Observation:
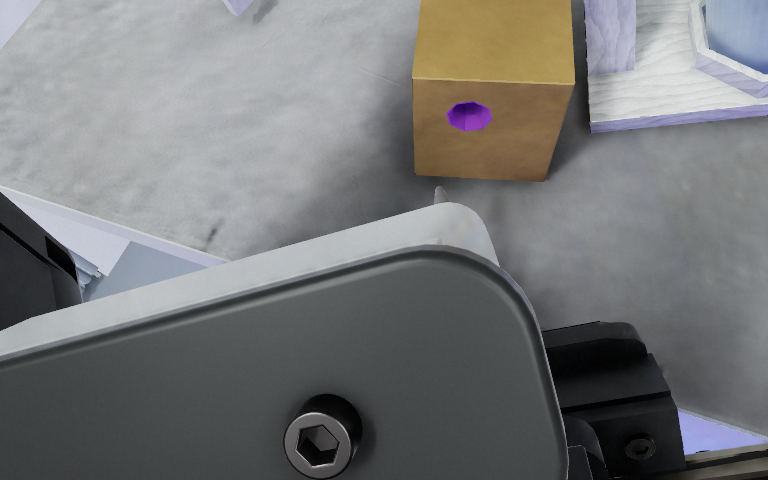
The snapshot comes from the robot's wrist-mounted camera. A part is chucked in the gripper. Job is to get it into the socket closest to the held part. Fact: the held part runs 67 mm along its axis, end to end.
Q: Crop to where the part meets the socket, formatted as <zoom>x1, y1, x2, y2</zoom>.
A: <zoom>370, 50, 520, 200</zoom>
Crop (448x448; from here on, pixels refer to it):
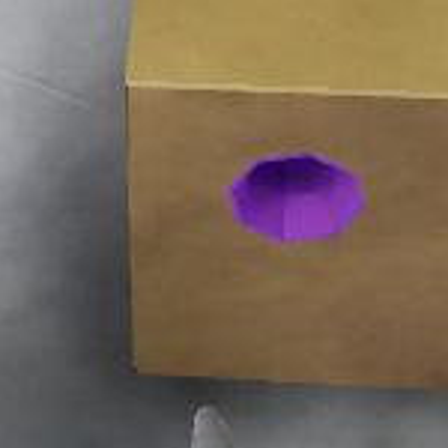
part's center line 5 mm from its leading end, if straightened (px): (203, 443)
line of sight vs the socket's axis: 50 degrees
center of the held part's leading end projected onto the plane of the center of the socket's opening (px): (219, 241)
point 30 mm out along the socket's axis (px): (285, 389)
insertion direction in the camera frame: [0.11, -0.88, 0.47]
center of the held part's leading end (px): (206, 410)

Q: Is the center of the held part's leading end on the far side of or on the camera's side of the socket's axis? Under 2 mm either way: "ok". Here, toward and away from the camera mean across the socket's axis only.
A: far side

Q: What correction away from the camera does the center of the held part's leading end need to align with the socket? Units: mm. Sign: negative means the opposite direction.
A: -9.5
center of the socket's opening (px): (295, 198)

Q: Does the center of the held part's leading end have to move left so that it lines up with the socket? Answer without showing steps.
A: no

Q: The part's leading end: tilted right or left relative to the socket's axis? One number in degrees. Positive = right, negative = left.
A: -12
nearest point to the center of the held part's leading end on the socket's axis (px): (286, 372)
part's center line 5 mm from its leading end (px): (211, 442)
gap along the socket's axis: 27.4 mm
